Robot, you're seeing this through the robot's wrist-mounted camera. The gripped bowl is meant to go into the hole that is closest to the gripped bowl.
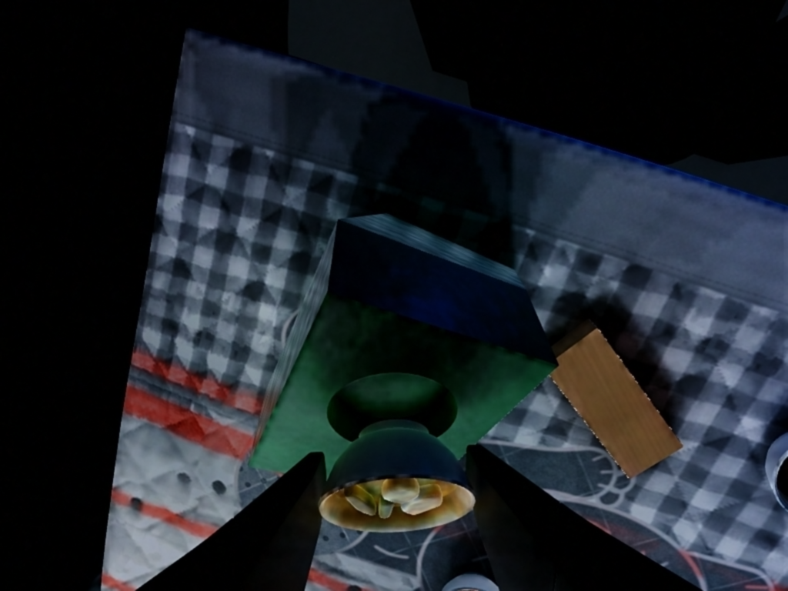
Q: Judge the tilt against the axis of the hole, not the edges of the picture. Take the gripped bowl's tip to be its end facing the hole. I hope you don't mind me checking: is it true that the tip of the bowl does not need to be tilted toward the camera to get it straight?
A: Yes

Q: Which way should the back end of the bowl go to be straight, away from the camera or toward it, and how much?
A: Toward the camera, 5 degrees.
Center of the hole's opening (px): (392, 414)
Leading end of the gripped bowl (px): (394, 436)
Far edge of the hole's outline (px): (393, 449)
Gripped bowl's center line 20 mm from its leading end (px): (397, 507)

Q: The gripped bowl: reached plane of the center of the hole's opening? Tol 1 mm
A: No
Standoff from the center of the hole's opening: 7.3 mm
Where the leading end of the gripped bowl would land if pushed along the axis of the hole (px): (393, 415)
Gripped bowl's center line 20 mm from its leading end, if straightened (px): (396, 504)
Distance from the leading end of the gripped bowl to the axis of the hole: 0.6 mm
